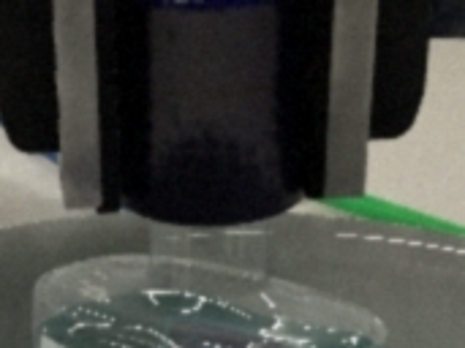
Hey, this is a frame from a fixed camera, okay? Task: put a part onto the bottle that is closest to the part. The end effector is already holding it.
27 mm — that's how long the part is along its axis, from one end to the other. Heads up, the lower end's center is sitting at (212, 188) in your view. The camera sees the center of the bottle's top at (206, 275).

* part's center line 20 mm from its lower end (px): (209, 26)
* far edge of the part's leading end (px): (212, 153)
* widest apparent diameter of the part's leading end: 193 px
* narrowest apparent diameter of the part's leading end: 75 px
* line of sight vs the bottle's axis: 71 deg
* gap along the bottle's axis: 12 mm
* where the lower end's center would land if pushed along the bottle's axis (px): (208, 280)
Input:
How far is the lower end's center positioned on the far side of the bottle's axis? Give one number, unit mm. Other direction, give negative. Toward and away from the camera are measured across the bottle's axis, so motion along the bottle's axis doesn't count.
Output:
-2
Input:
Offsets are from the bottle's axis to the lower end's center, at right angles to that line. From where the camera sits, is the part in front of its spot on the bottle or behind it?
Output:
in front
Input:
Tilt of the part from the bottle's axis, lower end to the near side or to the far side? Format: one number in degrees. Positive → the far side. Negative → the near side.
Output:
6
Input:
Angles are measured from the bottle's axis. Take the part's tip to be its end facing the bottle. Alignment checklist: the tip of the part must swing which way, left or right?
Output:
left
